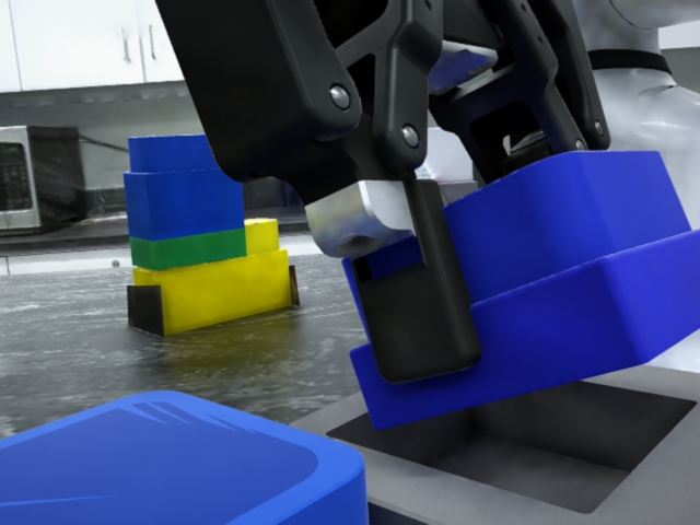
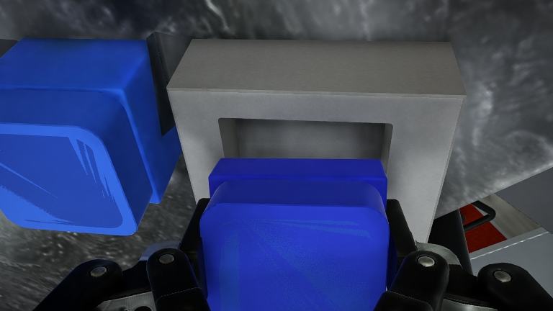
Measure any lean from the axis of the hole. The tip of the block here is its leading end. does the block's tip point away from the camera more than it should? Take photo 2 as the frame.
yes
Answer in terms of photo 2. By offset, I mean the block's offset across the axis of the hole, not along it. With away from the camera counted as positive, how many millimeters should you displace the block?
-12.7 mm
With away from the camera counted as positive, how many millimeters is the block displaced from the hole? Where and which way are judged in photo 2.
12.7 mm
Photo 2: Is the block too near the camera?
No
